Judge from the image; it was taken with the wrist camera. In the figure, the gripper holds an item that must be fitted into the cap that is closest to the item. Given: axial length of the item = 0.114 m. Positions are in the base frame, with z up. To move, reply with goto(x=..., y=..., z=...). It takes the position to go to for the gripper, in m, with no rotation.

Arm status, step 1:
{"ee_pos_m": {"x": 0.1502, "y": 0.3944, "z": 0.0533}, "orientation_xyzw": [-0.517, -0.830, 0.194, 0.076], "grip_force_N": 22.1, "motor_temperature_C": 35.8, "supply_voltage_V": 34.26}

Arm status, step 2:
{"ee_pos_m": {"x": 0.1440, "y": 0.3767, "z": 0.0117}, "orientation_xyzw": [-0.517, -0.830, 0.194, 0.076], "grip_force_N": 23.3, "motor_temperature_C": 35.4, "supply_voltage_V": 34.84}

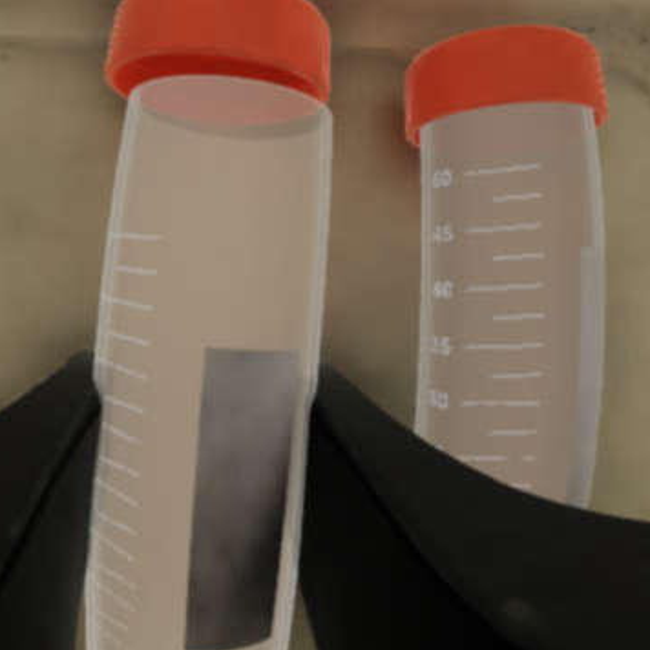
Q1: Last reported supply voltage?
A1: 34.84 V
